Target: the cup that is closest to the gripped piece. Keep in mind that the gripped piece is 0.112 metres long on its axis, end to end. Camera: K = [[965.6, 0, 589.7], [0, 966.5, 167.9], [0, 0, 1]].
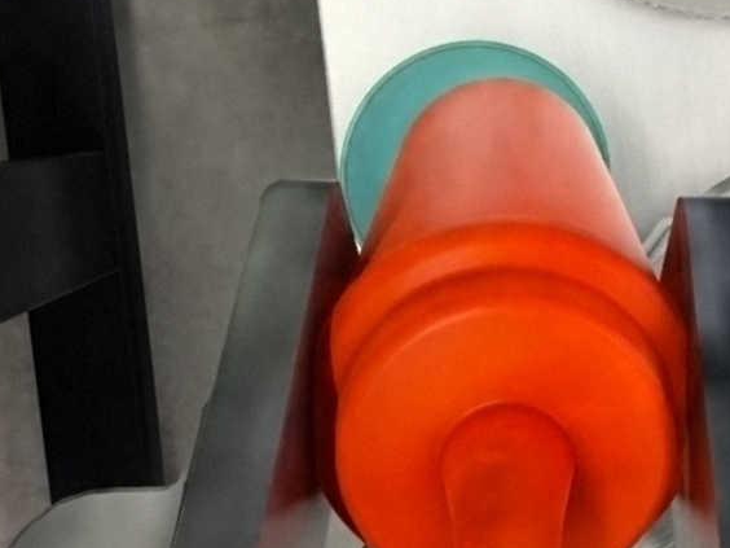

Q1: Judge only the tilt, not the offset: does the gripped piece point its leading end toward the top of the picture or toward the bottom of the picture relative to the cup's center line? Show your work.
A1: Leading end at (499, 177)
50 mm back along its center line: (502, 276)
If it were straight, that would be at (501, 209)
The difference has a component of 68.2 px toward the bottom of the picture
At about 8.13 px/mm, that's 68.2 / 8.13 = 8.4 mm
Its rear end leans asin(8.4 / 50) = 10° that way, so its leading end points toward the top of the picture
Answer: Up
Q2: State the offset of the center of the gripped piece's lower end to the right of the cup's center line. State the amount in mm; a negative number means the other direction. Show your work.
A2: Leading end at (499, 177), cup at (476, 176)
Gap along the axis ≈ 7.2 mm
Pushed straight in, it lands at (499, 173)
Its miss has a component of 23.0 px right
Scale that way ≈ 5.58 px/mm
Offset = 23.0 / 5.58 = 4.1 mm
Answer: +4.1
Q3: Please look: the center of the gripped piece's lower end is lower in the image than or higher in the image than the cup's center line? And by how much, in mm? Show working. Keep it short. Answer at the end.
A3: Leading end at (499, 177), cup at (476, 176)
Gap along the axis ≈ 7.2 mm
Pushed straight in, it lands at (499, 173)
Its miss has a component of 2.6 px toward the top of the picture
Scale that way ≈ 5.54 px/mm
Offset = 2.6 / 5.54 = 0.5 mm
Answer: Higher, 0.5 mm
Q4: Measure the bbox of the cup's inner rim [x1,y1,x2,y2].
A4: [348, 47, 605, 302]
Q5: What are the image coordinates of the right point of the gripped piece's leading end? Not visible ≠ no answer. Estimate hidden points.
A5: (600, 176)
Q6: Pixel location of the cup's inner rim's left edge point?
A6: (344, 177)
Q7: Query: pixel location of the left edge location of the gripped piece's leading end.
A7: (397, 177)
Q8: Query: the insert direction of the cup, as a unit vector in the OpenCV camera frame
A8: [-0.10, -0.07, 0.99]
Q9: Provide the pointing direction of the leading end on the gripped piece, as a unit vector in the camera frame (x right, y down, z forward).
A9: [-0.10, -0.24, 0.97]
